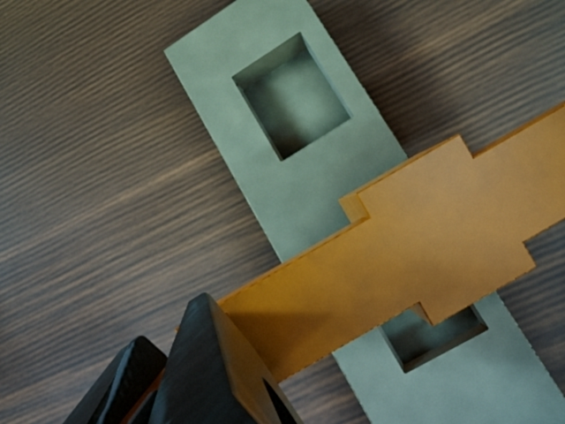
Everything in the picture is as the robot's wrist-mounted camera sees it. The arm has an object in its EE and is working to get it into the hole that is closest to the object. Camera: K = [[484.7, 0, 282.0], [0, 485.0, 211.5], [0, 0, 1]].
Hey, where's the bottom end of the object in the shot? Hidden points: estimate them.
(405, 226)
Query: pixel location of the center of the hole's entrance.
(414, 299)
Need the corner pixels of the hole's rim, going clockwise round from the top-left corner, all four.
(344, 271), (423, 225), (489, 329), (404, 374)
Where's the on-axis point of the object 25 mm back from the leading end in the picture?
(437, 229)
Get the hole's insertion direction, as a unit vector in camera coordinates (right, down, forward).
[0.21, 0.10, 0.97]
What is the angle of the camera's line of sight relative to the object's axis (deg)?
14
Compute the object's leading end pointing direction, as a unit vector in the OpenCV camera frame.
[0.01, 0.01, 1.00]
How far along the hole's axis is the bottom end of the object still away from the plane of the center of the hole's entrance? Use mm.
Hard to tell from nearly end-on: about 0 to 14 mm. A side view would settle it.
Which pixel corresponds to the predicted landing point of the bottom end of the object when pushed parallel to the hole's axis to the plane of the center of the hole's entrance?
(404, 228)
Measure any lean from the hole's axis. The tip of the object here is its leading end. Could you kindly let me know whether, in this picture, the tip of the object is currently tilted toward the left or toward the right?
The tip is tilted toward the left.
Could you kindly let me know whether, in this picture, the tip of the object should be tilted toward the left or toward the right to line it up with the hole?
The tip should be tilted toward the right.
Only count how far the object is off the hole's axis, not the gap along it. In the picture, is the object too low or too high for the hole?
It's too high in the picture.
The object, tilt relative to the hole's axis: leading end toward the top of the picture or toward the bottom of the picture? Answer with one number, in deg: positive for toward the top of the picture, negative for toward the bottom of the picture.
+5
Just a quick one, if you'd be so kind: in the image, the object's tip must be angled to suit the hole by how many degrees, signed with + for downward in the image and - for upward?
+5°
